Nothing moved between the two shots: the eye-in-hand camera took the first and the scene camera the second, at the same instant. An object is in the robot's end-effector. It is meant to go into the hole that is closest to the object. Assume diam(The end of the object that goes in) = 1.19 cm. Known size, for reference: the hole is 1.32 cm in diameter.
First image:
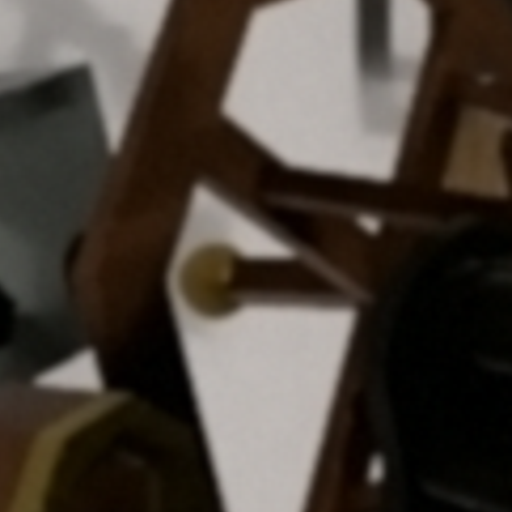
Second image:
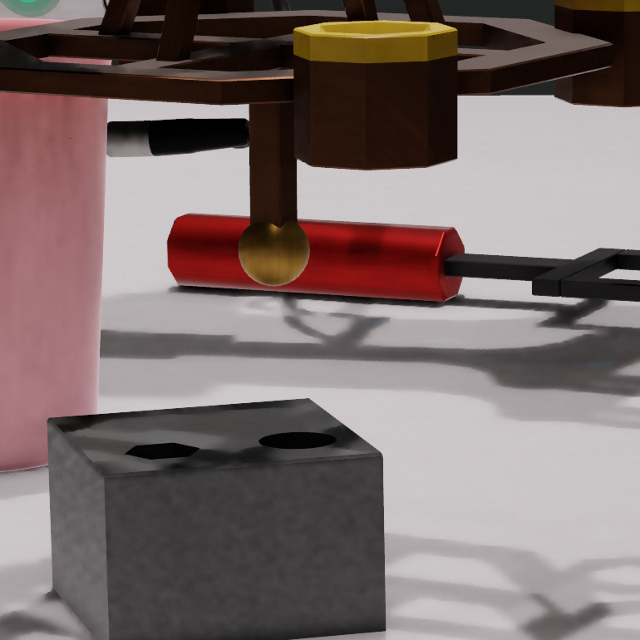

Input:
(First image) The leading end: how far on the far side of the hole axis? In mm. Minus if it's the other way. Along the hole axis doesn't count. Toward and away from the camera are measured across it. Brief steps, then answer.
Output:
The first image: leading end at [188, 280], hole at [92, 265]
The second image: leading end at [274, 285], hole at [297, 440]
Let g be the gap along the axis, d the offset away from the first image's camera, and s the offset downward in the first image
s ≈ 1.6 mm
In the first image it looks 15.2 mm out along the axis: 0.65 g + 0.76 d = 15.2
In the second image it looks 26.0 mm out along the axis: 0.98 g - 0.03 d - 0.21 s = 26.0
Solving: g = 26.8 mm, d = -2.9 mm
Final answer: -2.9
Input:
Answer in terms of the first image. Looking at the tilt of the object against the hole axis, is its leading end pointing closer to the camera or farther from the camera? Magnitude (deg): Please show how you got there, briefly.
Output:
If it were straight, the object would be seen about 45° from end-on
It's seen about 46° from end-on
Its back end leans 46 - 45 = 1° farther from the camera, so its leading end points closer to the camera
Final answer: 1° closer
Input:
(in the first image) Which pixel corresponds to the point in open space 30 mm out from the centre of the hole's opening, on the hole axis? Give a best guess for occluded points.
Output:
[217, 271]
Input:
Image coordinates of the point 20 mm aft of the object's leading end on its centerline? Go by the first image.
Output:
[285, 282]
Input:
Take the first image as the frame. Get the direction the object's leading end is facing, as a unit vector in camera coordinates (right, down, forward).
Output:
[-0.76, 0.03, 0.65]
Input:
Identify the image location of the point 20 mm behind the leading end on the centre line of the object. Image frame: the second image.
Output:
[273, 167]
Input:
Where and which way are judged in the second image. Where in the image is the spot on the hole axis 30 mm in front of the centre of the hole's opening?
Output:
[293, 266]
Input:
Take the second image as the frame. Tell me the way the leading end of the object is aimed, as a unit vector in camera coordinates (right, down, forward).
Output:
[0.01, 0.98, 0.19]
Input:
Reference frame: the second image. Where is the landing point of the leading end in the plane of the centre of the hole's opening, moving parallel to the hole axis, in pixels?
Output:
[277, 442]
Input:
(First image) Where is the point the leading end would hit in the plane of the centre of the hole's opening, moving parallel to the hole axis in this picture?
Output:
[78, 273]
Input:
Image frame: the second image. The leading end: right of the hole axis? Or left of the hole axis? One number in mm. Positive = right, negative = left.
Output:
-3.4
